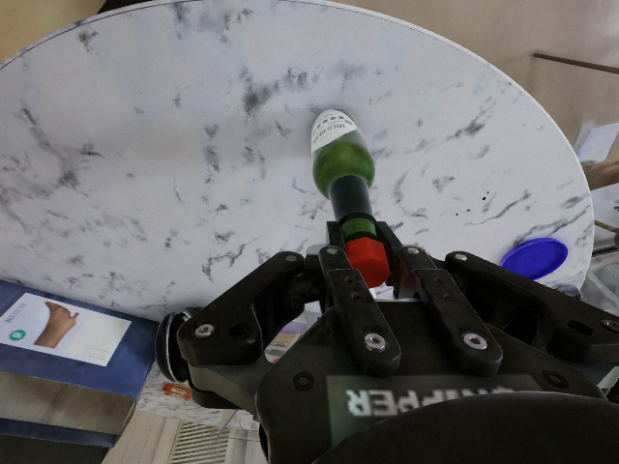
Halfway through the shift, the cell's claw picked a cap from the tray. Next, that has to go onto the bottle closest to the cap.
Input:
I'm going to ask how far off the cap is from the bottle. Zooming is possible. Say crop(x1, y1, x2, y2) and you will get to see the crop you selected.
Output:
crop(310, 190, 410, 290)
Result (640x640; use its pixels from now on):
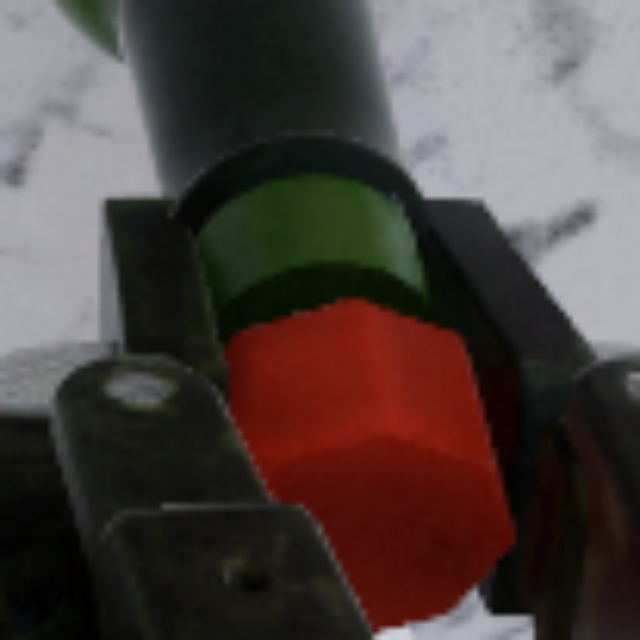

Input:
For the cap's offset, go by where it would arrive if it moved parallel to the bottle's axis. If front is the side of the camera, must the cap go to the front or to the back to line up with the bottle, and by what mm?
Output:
To the front, 2.2 mm.

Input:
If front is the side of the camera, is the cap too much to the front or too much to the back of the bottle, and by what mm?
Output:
Too much to the back, 2.2 mm.
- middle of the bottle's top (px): (319, 356)
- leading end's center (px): (332, 414)
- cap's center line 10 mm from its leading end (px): (352, 502)
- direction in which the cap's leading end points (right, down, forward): [-0.01, -0.62, 0.78]
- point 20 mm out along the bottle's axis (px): (360, 534)
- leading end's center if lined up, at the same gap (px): (328, 395)
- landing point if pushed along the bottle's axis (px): (323, 375)
